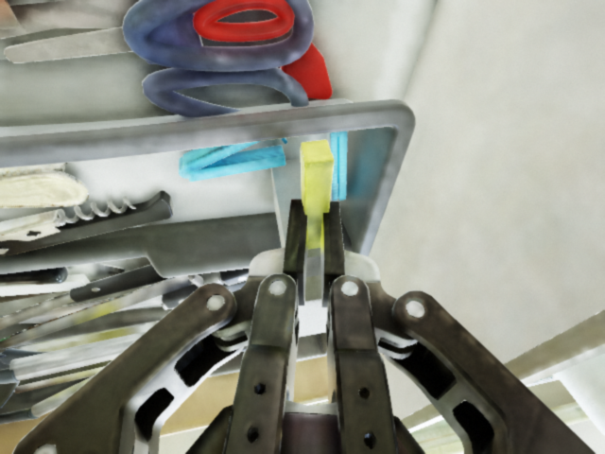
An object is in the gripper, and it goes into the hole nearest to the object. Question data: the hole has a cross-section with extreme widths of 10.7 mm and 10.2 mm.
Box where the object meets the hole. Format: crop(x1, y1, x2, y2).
crop(250, 170, 370, 290)
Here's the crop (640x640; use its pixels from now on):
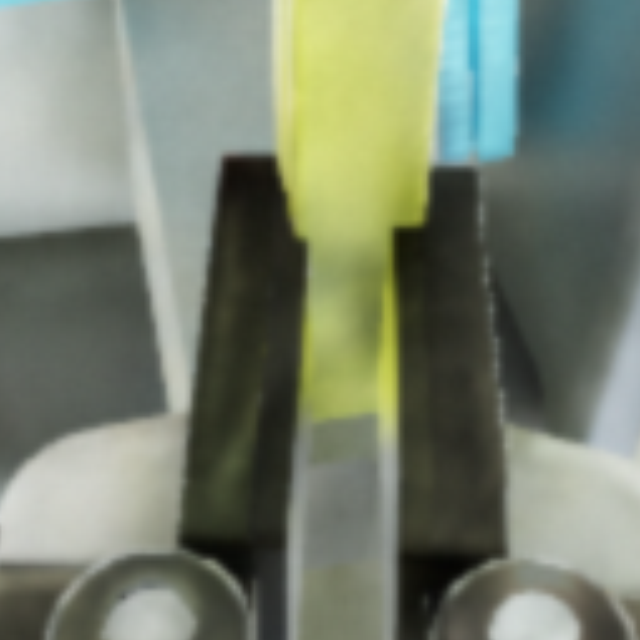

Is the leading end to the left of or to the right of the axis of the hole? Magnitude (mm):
right, 0.2 mm

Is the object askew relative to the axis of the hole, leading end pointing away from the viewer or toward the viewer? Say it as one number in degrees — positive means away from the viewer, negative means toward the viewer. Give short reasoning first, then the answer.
Leading end at [341, 375]
30 mm back along its center line: [349, 170]
If it were straight, that would be at [354, 137]
The difference has a component of 31.9 px toward the viewer
At about 9.88 px/mm, that's 31.9 / 9.88 = 3.2 mm
Its rear end leans asin(3.2 / 30) = 6° that way, so its leading end points away from the viewer
=> 6

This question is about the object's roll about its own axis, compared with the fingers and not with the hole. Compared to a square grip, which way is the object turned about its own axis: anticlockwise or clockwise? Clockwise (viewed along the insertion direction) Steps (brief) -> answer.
Across its leading end, its midline runs from [288, 383] to [394, 367]
Square in the fingers, that would run from [287, 374] to [395, 377]
So it's rolled about 12° anticlockwise
=> anticlockwise

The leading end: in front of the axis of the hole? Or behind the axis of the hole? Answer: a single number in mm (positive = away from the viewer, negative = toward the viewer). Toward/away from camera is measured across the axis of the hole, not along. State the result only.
7.0

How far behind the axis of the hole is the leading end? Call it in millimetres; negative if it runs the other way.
7.0

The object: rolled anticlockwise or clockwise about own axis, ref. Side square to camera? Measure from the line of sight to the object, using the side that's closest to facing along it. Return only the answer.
anticlockwise

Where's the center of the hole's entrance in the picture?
[332, 513]

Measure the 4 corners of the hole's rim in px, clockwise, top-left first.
[266, 472], [374, 456], [400, 555], [287, 573]

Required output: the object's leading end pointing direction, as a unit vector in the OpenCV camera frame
[0.01, 0.54, 0.84]

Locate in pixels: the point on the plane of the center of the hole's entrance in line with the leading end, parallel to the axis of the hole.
[337, 449]

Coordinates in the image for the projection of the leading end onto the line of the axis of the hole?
[336, 441]

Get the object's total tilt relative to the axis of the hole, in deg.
6°

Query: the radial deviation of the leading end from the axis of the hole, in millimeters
7.0 mm
